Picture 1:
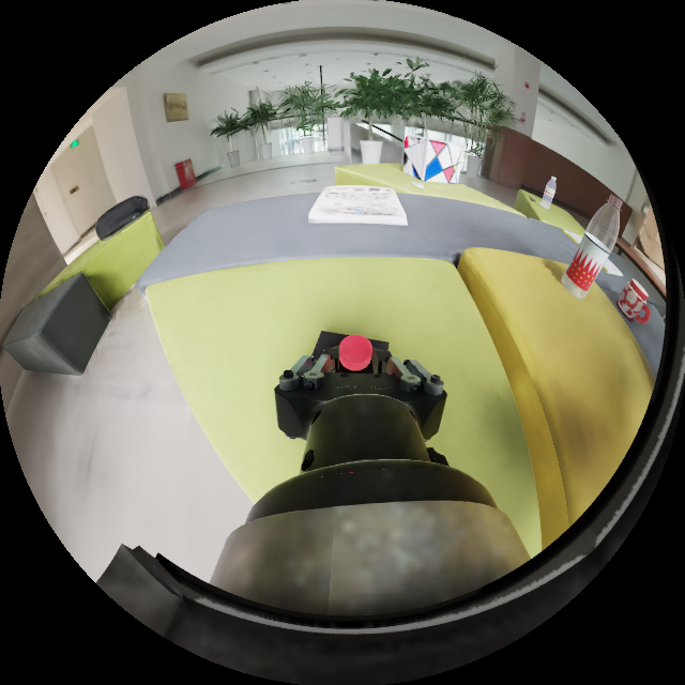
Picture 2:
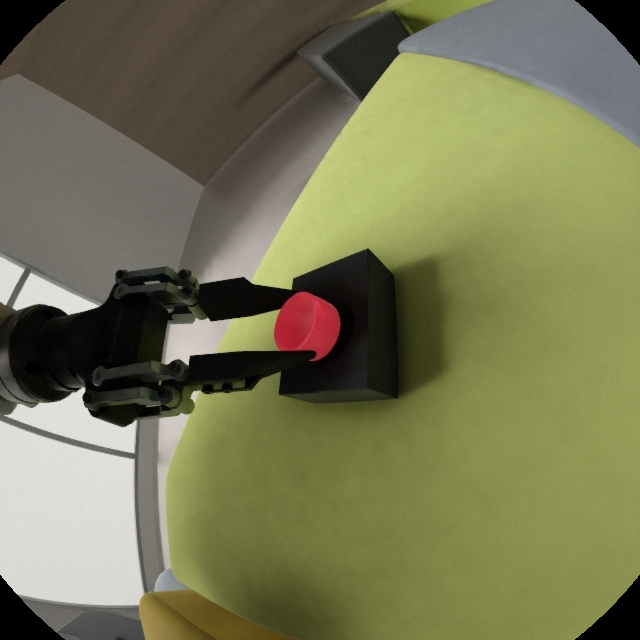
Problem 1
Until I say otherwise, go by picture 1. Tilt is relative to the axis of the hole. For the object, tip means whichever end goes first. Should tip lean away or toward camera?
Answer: toward
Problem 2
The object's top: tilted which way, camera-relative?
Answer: Toward the camera.
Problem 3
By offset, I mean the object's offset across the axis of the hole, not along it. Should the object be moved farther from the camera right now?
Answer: Yes
